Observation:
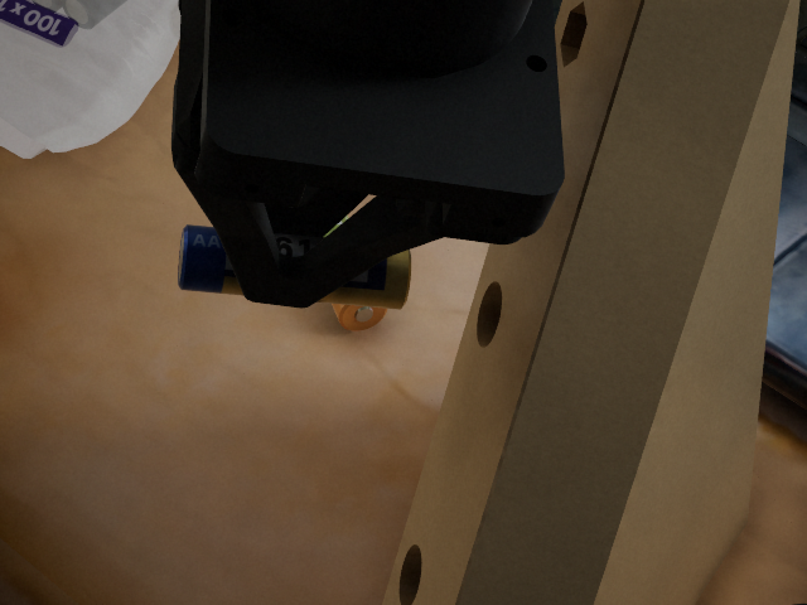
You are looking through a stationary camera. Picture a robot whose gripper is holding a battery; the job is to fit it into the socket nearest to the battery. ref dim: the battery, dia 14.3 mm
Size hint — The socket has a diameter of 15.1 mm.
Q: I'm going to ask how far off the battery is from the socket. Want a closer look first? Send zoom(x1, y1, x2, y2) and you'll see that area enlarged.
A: zoom(200, 90, 590, 480)
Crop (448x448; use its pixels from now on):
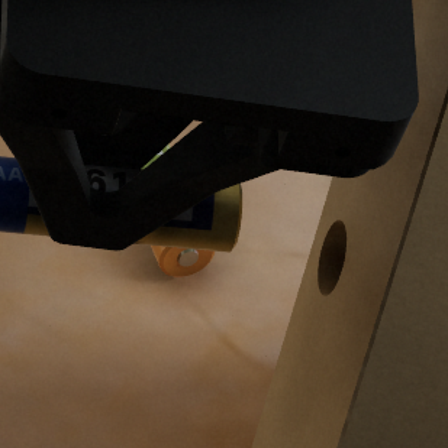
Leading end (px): (239, 215)
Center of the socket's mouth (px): (332, 257)
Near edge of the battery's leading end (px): (245, 217)
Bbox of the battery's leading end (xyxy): [232, 178, 245, 252]
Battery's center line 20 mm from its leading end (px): (136, 206)
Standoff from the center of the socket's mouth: 19.9 mm
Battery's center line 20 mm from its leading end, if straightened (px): (140, 195)
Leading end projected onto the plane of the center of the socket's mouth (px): (335, 235)
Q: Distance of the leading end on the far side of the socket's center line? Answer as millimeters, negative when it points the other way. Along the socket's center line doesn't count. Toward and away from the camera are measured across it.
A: 1.0
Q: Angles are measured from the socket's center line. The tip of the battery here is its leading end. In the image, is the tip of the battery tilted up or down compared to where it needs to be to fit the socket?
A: up
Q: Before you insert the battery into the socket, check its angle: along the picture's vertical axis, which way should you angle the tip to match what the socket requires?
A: Down
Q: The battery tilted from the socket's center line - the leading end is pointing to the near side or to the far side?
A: Near side
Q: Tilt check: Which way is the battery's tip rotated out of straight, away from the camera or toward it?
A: The tip is rotated 7° toward the camera.
